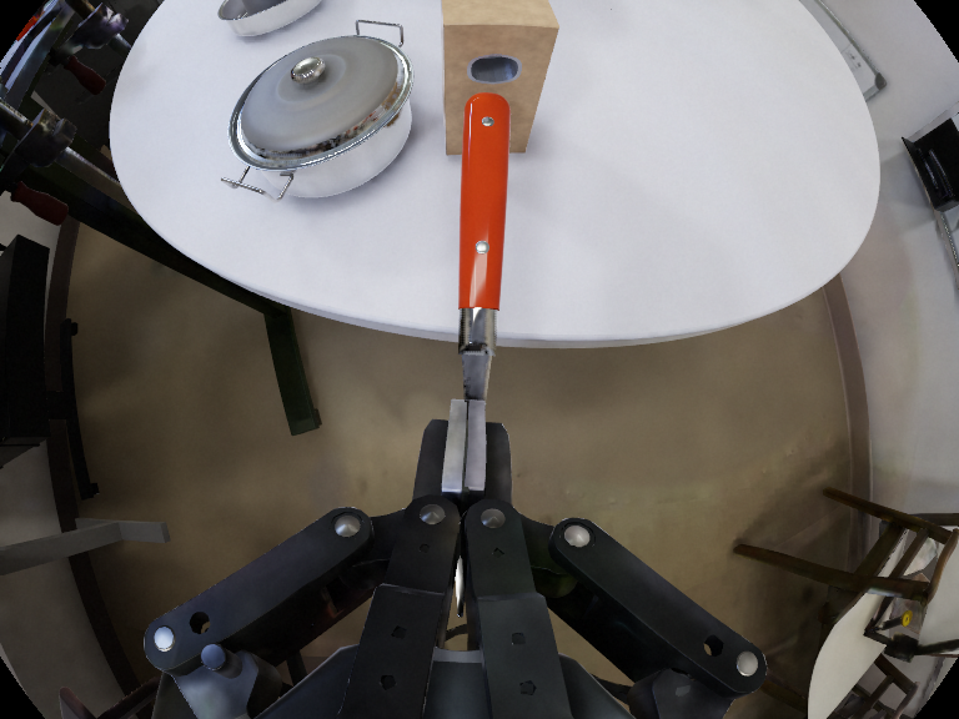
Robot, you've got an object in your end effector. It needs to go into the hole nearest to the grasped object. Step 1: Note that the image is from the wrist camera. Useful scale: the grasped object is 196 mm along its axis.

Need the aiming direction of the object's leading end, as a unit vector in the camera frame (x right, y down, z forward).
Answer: [0.04, -1.00, 0.01]
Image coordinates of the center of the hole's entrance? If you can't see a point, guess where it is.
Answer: (494, 69)
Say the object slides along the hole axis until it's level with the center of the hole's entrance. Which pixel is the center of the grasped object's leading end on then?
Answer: (485, 77)
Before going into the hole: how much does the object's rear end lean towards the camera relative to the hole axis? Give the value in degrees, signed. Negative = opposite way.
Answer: -5.4
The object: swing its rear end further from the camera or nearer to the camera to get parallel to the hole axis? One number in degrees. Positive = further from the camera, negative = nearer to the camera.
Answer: -5.4
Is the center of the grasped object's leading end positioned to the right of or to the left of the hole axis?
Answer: Left
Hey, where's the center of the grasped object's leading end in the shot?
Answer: (488, 95)
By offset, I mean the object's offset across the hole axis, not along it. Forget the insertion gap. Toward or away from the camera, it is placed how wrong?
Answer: Too far away from the camera
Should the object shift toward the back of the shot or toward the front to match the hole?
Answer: Toward the front
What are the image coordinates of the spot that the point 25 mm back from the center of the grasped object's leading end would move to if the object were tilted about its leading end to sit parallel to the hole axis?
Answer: (495, 141)
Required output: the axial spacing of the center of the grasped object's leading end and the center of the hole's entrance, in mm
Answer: 11.7
